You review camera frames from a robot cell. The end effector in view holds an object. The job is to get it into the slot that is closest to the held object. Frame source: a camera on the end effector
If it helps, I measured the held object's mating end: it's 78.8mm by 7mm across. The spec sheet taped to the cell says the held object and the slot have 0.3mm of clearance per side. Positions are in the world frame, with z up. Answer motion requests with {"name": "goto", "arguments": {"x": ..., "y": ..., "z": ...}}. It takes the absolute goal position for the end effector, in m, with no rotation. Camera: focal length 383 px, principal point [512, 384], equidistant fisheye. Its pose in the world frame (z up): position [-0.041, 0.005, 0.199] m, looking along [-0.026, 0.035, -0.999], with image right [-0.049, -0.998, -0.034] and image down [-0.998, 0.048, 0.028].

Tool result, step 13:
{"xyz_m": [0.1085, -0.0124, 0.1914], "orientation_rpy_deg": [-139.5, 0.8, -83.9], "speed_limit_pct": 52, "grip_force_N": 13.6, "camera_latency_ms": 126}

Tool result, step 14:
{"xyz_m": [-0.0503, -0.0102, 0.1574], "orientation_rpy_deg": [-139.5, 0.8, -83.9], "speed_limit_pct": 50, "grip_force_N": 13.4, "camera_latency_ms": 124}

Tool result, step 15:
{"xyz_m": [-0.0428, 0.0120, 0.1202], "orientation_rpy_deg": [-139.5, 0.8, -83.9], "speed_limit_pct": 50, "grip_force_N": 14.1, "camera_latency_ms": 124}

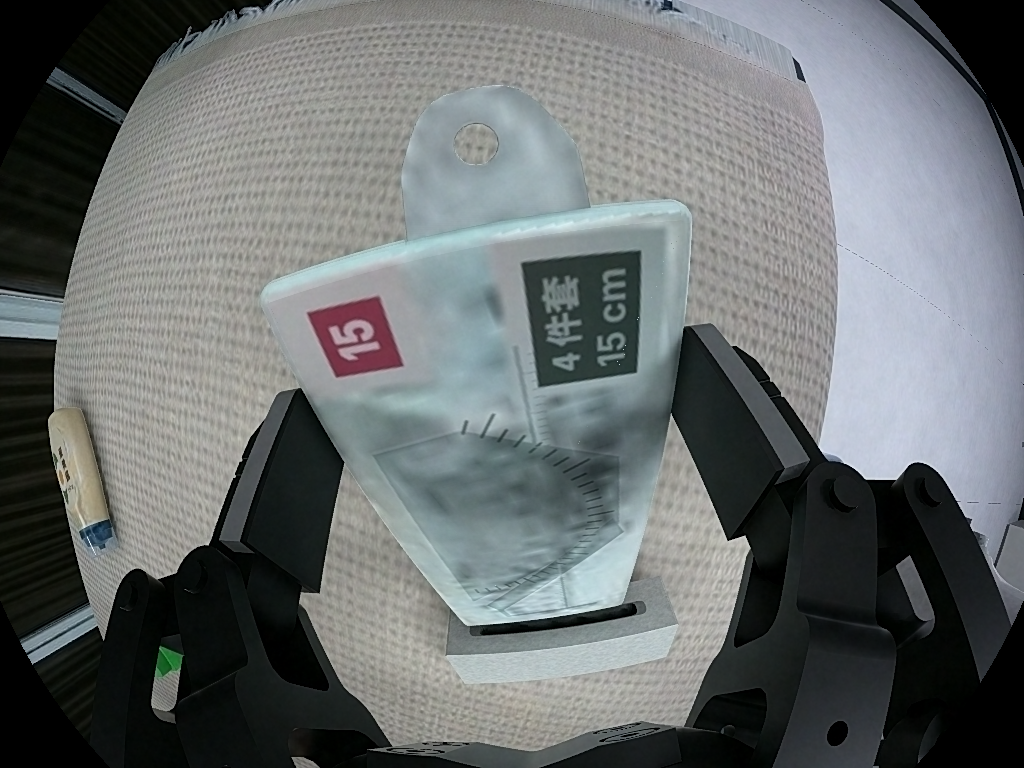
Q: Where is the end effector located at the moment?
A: [-0.0428, 0.0120, 0.1202]
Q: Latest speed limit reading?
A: 50%
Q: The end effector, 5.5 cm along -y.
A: {"name": "goto", "arguments": {"x": -0.0428, "y": -0.0430, "z": 0.1202}}
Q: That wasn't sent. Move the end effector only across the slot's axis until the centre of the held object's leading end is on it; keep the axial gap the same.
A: {"name": "goto", "arguments": {"x": -0.0434, "y": 0.0053, "z": 0.1230}}
